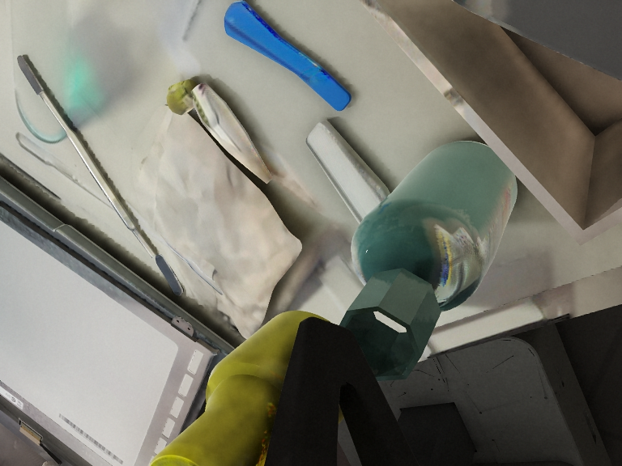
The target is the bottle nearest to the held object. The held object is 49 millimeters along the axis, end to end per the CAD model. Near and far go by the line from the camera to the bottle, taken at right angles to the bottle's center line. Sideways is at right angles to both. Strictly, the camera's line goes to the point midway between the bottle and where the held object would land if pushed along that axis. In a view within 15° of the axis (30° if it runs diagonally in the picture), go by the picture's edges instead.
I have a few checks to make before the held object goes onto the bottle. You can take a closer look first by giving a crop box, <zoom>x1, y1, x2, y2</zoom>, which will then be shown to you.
<zoom>160, 146, 480, 466</zoom>
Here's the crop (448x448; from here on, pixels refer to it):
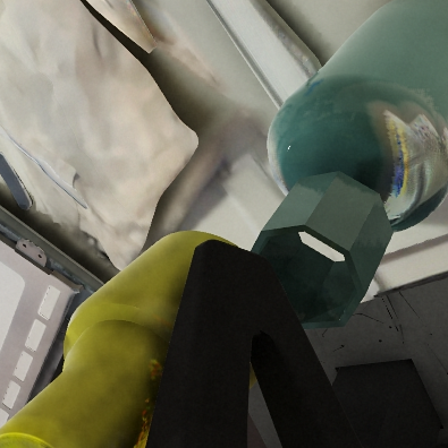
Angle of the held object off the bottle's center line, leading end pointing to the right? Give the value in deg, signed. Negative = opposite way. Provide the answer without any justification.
6
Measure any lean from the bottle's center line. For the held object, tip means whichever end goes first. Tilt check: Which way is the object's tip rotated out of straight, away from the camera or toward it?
The tip is rotated 3° away from the camera.
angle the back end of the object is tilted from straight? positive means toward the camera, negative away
+3°
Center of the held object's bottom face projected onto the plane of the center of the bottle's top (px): (240, 262)
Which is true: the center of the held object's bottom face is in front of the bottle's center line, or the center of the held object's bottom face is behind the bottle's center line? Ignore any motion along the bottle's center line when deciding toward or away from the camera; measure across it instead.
Behind
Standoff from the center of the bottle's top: 12.9 mm
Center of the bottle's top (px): (303, 279)
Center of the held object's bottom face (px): (212, 301)
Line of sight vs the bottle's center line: 40°
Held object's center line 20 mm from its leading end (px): (152, 362)
